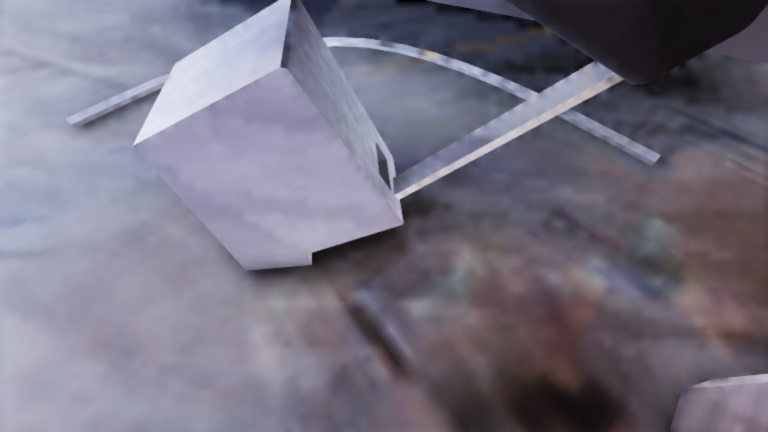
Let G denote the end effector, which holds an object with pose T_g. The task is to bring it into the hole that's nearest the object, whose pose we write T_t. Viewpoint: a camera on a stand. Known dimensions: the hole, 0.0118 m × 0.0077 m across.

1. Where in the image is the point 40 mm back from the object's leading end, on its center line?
(574, 91)

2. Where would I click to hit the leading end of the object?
(395, 188)

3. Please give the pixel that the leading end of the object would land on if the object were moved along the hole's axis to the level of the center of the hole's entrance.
(386, 192)

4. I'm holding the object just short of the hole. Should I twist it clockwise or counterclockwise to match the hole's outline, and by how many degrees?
Counterclockwise, 8 degrees.

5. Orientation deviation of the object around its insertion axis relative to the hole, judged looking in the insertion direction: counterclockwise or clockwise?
clockwise

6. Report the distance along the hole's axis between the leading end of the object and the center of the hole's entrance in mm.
2.6 mm

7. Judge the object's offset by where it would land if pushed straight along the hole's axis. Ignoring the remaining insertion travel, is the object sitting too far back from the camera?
No.

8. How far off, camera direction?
6.6 mm too close to the camera.

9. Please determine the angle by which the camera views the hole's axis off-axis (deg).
77 degrees

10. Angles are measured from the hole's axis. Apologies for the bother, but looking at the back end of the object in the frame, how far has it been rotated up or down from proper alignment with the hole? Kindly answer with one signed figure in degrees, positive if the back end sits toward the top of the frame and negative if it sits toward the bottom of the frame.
+9°

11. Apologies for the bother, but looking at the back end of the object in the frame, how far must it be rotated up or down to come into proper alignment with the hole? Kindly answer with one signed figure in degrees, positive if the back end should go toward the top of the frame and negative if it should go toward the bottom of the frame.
-9°

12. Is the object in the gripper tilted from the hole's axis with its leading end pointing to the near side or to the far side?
Far side

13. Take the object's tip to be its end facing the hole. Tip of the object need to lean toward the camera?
Yes

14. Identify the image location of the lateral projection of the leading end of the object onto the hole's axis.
(392, 162)

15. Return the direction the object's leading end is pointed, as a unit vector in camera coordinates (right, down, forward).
[-0.80, 0.40, 0.45]

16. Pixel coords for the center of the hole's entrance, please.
(383, 165)
